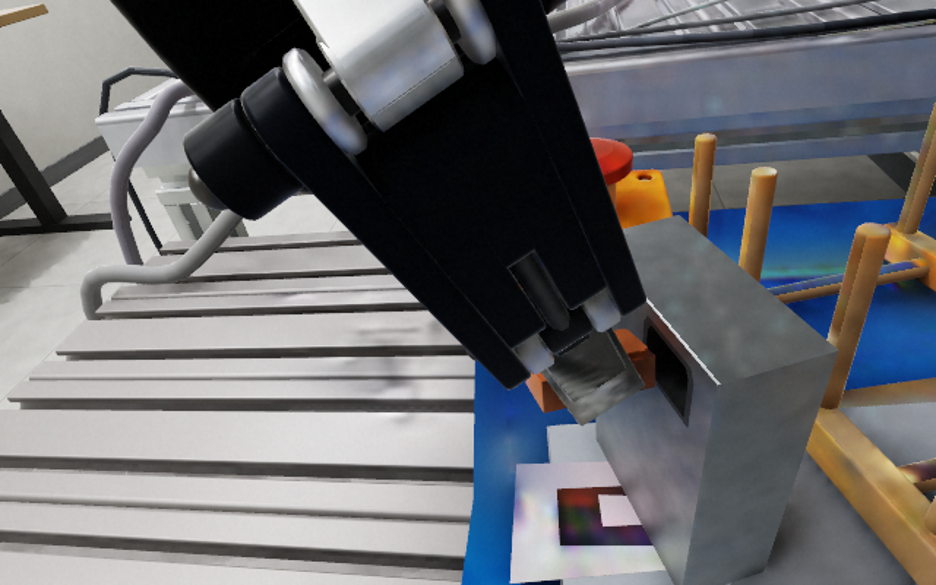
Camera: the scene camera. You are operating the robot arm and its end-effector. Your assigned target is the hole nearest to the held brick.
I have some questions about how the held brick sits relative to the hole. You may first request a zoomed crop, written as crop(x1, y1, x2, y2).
crop(530, 230, 780, 480)
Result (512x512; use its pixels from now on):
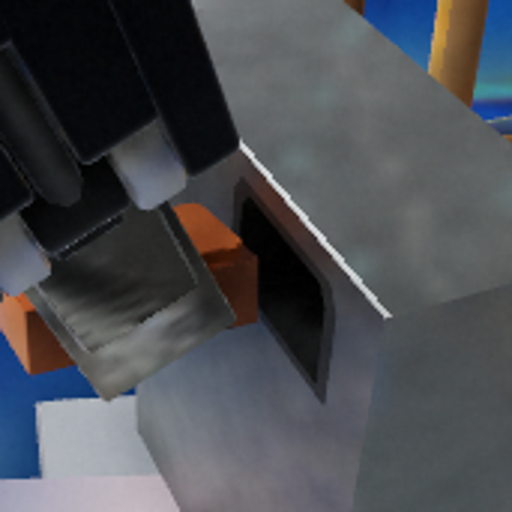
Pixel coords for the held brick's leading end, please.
(230, 256)
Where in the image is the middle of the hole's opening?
(278, 283)
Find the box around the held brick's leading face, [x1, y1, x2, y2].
[202, 203, 259, 319]
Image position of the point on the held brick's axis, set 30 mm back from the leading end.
(19, 304)
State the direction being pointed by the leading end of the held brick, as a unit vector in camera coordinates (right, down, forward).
[0.97, -0.19, 0.14]
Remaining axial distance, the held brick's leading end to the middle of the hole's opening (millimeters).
3 mm
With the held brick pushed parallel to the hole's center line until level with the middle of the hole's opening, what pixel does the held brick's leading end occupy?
(250, 251)
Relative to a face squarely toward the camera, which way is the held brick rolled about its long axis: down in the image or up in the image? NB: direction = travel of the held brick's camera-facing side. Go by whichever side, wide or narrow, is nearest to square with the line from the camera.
Down
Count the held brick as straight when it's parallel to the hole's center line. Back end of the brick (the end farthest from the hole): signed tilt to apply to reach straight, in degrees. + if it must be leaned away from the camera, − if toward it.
3°
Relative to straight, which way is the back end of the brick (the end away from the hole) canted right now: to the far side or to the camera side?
Camera side
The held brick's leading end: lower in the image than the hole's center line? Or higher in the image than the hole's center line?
Higher
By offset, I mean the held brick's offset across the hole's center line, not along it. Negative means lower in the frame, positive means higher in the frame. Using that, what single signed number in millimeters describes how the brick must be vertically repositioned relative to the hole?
-5 mm
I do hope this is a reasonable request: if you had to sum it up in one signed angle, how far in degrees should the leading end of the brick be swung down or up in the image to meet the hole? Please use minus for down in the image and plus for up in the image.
+3°
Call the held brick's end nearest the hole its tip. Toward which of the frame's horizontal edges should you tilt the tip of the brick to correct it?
Toward the top edge
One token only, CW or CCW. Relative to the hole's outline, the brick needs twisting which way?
CW
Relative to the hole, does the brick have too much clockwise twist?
No.
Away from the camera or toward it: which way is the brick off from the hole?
away
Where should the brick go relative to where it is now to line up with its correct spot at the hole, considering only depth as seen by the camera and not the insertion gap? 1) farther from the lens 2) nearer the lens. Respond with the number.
2
